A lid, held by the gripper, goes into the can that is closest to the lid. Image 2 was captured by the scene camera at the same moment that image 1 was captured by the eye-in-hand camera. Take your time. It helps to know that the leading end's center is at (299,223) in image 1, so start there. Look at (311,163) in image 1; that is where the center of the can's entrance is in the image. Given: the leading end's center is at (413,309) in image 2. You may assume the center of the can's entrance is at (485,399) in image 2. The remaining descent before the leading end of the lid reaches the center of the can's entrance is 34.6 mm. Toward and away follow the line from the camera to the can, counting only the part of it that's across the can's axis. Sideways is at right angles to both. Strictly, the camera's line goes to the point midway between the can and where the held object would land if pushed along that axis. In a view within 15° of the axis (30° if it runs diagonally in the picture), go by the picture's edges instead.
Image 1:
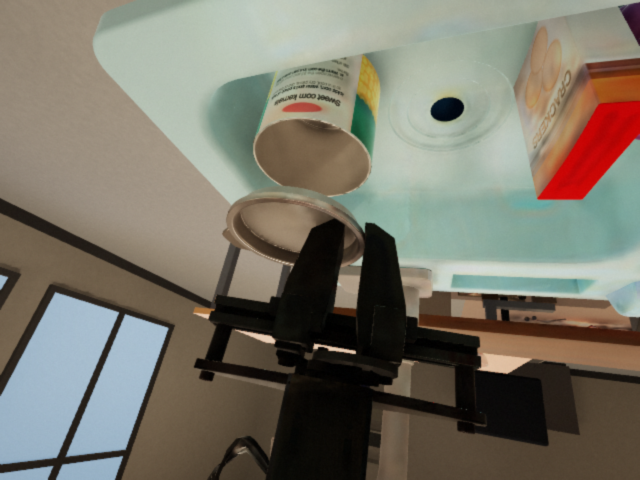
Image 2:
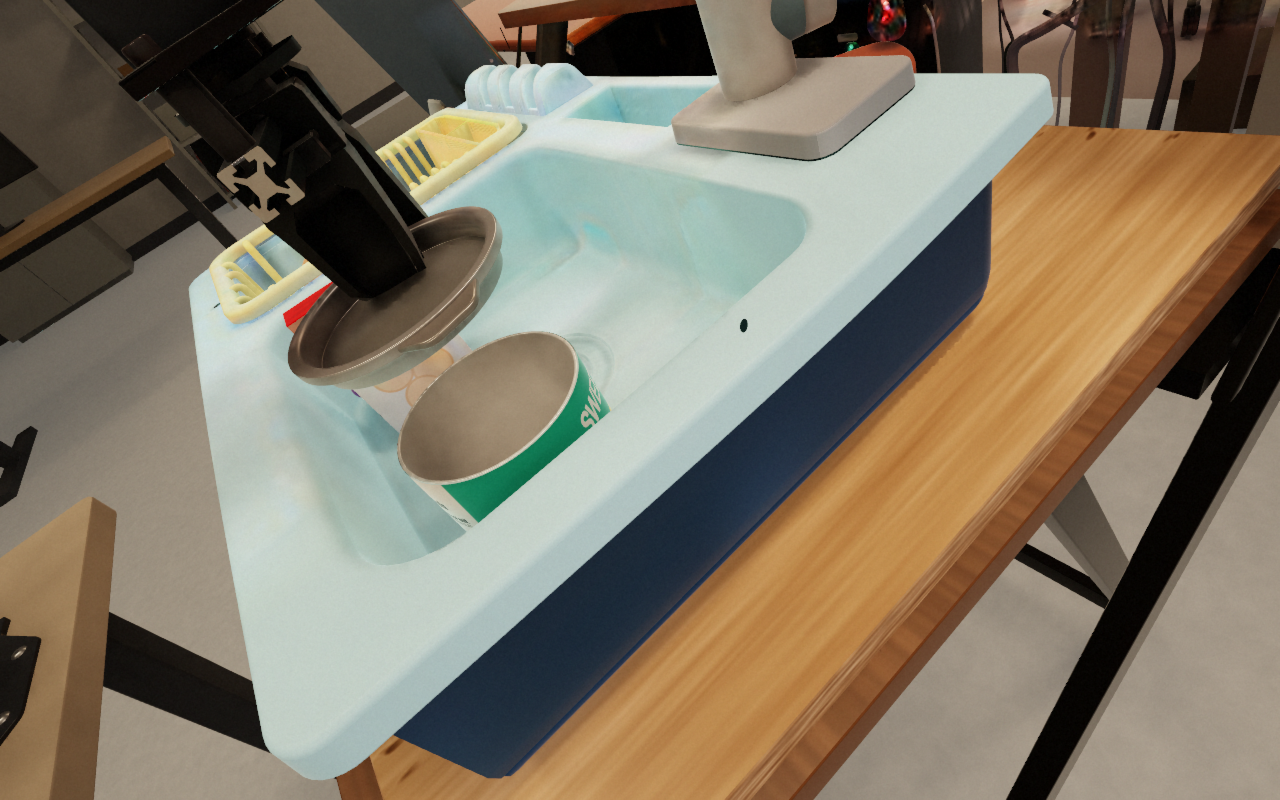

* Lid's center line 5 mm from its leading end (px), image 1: (297,232)
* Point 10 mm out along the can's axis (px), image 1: (308,179)
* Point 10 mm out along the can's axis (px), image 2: (466,376)
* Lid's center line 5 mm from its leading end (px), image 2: (400,295)
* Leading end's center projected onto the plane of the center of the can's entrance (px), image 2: (485,399)
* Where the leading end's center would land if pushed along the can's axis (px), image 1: (312,163)
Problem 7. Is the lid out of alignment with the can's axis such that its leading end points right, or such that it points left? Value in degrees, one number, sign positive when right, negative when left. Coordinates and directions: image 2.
+3
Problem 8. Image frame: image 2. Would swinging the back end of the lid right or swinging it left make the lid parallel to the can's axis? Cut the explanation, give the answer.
Right
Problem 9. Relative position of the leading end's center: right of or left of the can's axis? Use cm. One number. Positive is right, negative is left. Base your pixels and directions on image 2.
0.0
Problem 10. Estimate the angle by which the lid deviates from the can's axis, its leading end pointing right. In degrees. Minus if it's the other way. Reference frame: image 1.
+1
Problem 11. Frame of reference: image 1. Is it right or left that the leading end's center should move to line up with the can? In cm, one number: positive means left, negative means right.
0.0
